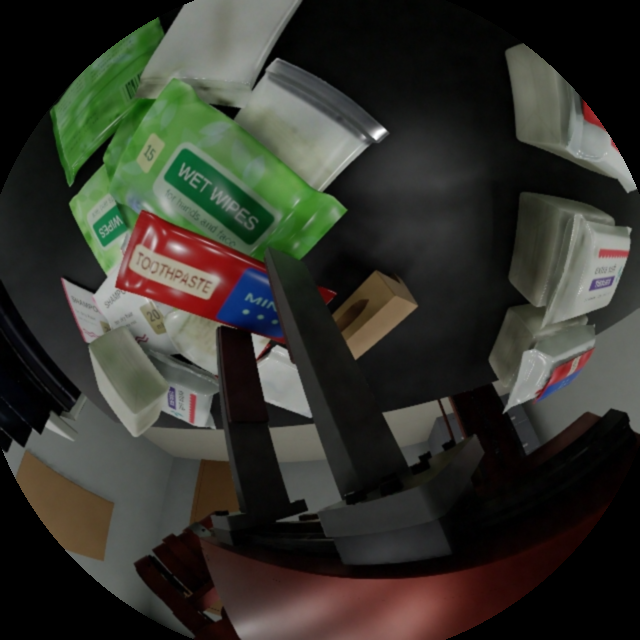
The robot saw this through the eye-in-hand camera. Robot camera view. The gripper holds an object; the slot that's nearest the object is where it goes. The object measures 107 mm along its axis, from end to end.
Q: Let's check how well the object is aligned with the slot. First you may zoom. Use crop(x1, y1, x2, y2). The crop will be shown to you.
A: crop(90, 110, 460, 480)
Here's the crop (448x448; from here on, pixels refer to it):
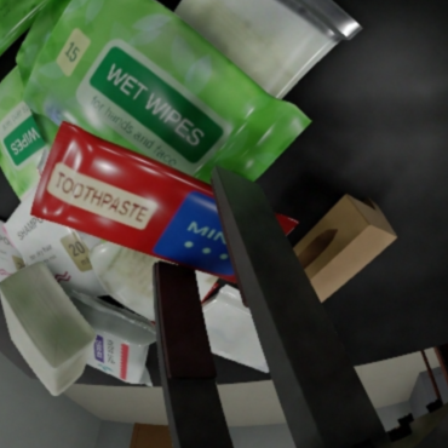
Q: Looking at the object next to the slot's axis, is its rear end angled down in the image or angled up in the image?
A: up
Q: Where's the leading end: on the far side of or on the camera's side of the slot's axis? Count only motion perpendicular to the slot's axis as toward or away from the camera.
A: far side
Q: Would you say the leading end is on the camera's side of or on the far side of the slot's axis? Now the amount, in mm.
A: far side, 5.6 mm
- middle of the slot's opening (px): (302, 261)
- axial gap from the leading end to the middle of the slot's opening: 20.7 mm
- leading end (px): (266, 255)
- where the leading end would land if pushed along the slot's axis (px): (294, 259)
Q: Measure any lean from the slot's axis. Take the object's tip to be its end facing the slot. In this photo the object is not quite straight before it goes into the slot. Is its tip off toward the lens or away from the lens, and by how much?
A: Toward the lens, 9°
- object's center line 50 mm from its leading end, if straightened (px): (170, 242)
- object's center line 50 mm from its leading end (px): (168, 220)
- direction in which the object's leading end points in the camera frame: [0.76, 0.28, 0.59]
